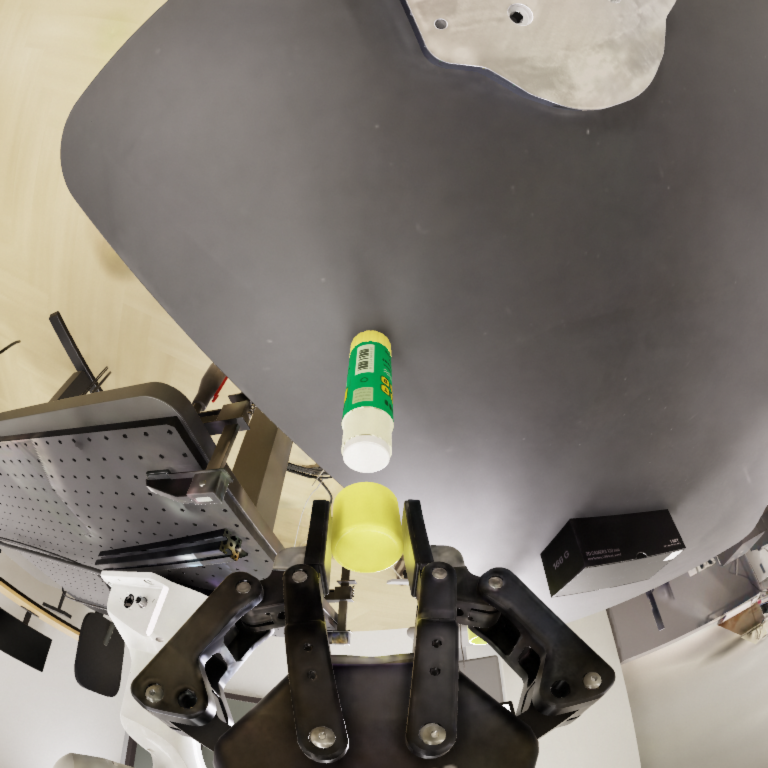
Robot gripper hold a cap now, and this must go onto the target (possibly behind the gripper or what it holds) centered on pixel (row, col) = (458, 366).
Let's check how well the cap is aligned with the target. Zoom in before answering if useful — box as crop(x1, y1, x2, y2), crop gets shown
crop(250, 370, 480, 600)
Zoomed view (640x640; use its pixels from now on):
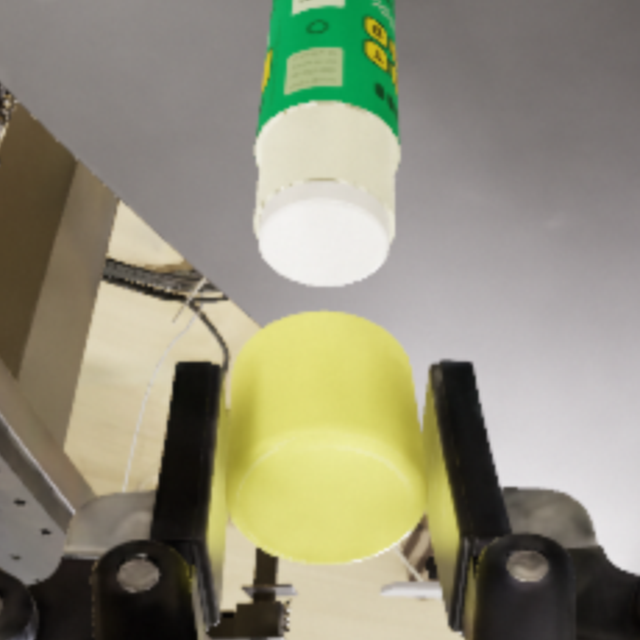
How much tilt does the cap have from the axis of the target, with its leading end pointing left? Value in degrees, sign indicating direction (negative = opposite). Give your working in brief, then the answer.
Leading end at [322, 382]
20 mm back along its center line: [325, 463]
If it were straight, that would be at [319, 484]
The difference has a component of 5.7 px right
At about 6.39 px/mm, that's 5.7 / 6.39 = 0.9 mm
Its rear end leans asin(0.9 / 20) = 3° that way, so its leading end points left
So: 3
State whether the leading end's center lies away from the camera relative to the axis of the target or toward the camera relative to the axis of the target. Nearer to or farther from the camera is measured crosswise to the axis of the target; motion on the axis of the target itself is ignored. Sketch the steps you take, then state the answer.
Leading end at [322, 382], target at [324, 246]
Gap along the axis ≈ 29.9 mm
Pushed straight on, it lands at [326, 252]
Its miss has a component of 5.3 px away from the camera
Scale that way ≈ 3.47 px/mm
Offset = 5.3 / 3.47 = 1.5 mm
So: Away
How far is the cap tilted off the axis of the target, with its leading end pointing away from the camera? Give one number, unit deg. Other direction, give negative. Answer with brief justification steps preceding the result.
If it were straight, the cap would be seen about 56° from end-on
It's seen about 40° from end-on
Its rear end leans 56 - 40 = 16° toward the camera, so its leading end points away from the camera
So: 16
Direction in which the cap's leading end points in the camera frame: [-0.06, -0.36, 0.93]
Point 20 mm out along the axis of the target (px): [321, 331]
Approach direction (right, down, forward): [0.00, -0.61, 0.80]
